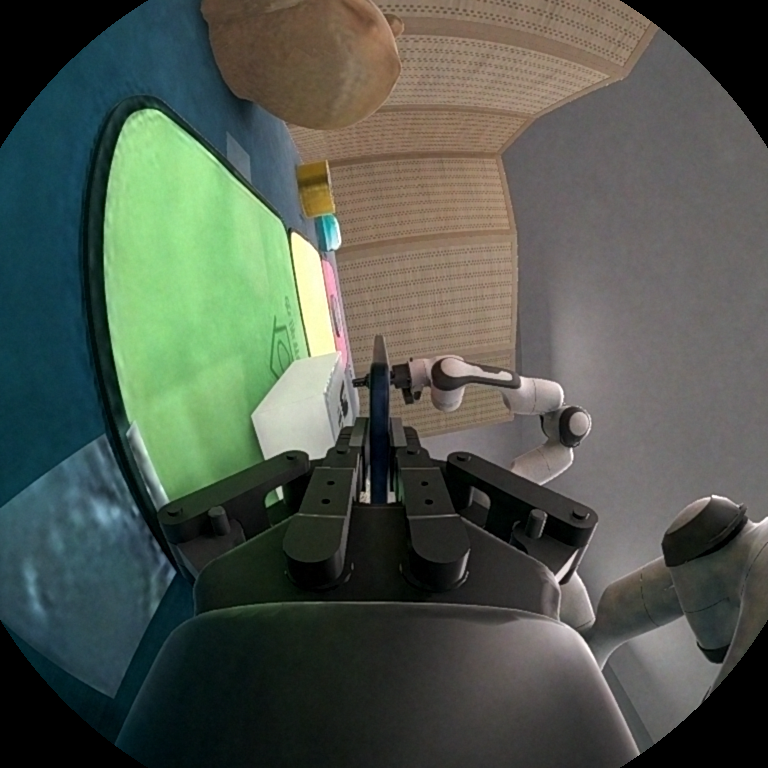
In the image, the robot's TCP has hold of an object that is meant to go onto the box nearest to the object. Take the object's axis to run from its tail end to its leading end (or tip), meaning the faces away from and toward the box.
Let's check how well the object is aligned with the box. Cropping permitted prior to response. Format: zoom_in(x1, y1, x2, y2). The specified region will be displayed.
zoom_in(250, 320, 530, 600)
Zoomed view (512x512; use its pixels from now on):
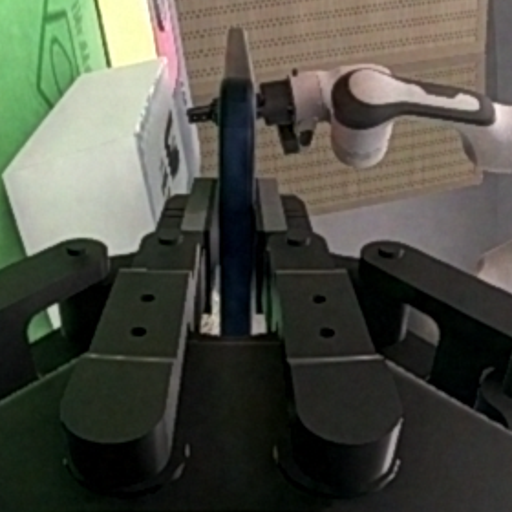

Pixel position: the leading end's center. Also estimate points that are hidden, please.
[224, 150]

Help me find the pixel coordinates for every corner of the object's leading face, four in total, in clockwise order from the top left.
[228, 25], [227, 175], [219, 379], [217, 89]

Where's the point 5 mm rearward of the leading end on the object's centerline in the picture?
[237, 150]

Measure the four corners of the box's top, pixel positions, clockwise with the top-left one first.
[166, 54], [188, 174], [179, 317], [136, 130]

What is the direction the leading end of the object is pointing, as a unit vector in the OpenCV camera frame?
[-1.00, -0.01, -0.02]

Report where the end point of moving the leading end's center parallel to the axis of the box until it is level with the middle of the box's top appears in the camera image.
[168, 159]

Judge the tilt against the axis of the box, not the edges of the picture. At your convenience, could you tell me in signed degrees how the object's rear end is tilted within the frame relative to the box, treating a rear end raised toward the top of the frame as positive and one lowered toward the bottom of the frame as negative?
-10°

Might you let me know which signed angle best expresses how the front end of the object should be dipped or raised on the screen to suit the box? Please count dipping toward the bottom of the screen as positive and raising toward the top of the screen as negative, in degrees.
+10°

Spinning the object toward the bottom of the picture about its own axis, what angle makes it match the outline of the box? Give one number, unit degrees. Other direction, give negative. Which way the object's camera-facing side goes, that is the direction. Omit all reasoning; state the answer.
2

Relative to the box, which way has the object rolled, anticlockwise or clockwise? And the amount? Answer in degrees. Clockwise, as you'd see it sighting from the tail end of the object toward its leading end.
clockwise, 2°

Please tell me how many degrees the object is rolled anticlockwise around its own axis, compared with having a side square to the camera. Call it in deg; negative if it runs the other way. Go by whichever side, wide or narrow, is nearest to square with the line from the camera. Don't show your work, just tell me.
18

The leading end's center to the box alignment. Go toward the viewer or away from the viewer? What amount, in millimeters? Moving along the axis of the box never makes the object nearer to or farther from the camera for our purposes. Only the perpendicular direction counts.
Can't tell exactly from this view: probably between 11.0 mm toward and 15.0 mm away. I'd look again from closer, or from another side.
